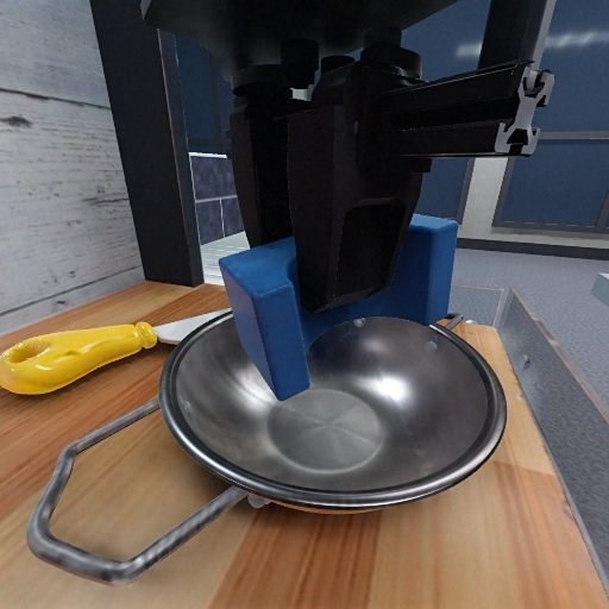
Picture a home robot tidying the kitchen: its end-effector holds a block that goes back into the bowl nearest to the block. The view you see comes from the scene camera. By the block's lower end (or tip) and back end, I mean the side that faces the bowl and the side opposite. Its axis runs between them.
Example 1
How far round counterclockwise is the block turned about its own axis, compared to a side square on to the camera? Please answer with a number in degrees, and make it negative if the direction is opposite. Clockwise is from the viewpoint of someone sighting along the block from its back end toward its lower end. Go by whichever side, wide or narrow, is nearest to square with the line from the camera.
+32
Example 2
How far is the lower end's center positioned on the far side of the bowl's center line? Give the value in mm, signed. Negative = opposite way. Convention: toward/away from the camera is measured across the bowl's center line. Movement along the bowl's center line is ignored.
+3
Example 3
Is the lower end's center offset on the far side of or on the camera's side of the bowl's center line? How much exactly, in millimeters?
Far side, 3 mm
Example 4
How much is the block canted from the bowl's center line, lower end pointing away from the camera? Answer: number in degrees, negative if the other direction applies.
+7
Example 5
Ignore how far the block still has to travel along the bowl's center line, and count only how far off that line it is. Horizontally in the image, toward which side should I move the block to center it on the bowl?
The left.
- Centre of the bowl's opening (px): x=328, y=353
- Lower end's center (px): x=344, y=332
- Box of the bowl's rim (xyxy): [175, 298, 491, 487]
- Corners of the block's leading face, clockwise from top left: x=240, y=345, x=384, y=286, x=451, y=318, x=279, y=405
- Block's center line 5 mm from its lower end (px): x=343, y=318
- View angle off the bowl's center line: 58°
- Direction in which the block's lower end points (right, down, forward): [0.14, 0.86, 0.49]
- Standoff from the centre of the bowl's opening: 6 mm
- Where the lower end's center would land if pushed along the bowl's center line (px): x=343, y=348
